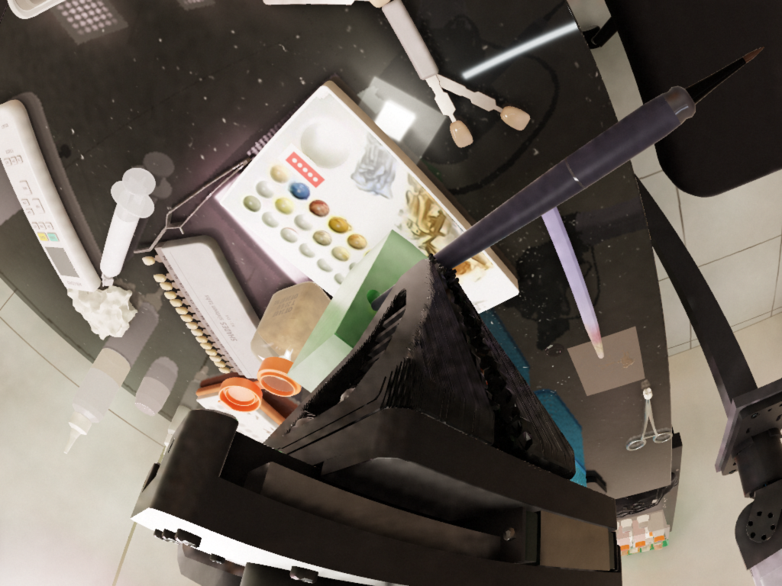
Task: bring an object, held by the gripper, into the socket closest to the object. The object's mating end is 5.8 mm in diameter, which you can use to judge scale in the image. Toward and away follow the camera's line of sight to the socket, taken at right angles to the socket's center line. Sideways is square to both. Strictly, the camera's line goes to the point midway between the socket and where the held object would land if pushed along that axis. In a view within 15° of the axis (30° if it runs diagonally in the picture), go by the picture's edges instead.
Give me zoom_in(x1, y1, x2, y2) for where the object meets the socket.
zoom_in(310, 240, 410, 340)
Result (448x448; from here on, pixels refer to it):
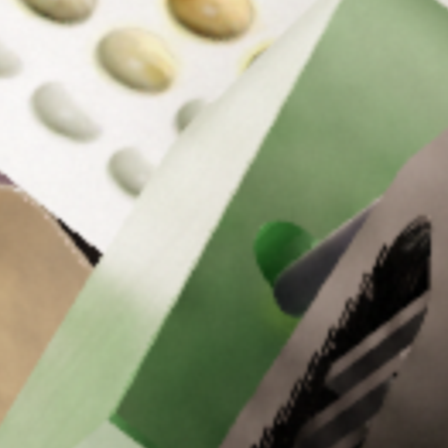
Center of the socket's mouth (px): [296, 264]
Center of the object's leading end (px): [288, 299]
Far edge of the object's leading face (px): [303, 286]
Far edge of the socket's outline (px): [321, 244]
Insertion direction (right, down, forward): [-0.61, 0.51, 0.61]
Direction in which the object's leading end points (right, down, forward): [-0.58, 0.39, 0.72]
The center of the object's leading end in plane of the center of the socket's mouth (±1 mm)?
Yes
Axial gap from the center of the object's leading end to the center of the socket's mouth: 0.6 mm
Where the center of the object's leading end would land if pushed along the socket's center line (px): [284, 302]
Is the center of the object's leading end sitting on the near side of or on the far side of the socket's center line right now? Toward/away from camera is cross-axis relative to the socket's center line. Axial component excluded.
Near side
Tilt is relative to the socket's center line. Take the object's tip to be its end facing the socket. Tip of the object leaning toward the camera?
No
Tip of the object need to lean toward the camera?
Yes
